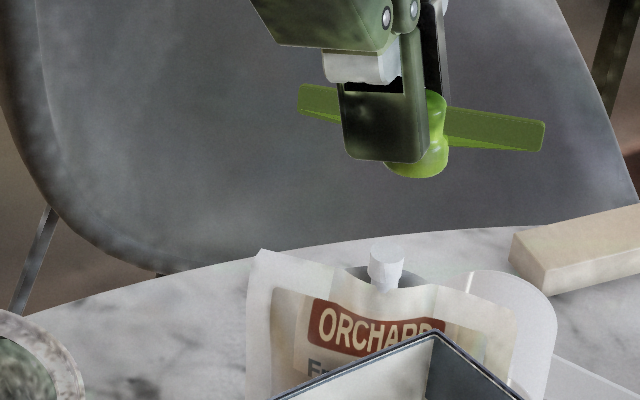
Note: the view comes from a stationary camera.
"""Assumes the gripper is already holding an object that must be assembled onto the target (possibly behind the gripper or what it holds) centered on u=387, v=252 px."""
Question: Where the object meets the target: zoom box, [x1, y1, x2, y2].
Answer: [280, 130, 500, 350]
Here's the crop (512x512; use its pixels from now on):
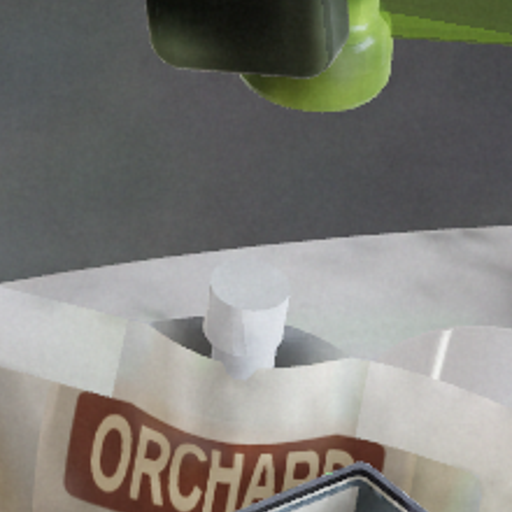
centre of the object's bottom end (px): (308, 80)
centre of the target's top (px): (250, 284)
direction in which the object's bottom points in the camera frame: [-0.09, 0.81, 0.57]
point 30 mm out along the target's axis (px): (281, 89)
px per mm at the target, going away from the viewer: 5.3
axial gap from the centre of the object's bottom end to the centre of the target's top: 0.0338 m
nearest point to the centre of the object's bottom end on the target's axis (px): (285, 63)
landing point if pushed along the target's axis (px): (272, 301)
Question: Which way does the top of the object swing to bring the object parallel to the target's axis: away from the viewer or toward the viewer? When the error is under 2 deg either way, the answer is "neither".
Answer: toward
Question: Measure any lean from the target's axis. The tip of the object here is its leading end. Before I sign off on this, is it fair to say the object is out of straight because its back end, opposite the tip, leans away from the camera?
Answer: Yes
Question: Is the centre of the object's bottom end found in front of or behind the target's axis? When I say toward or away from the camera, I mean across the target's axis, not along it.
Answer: in front
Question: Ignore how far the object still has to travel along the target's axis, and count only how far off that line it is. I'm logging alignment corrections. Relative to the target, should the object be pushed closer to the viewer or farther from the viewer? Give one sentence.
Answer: It should be pushed farther from the viewer.
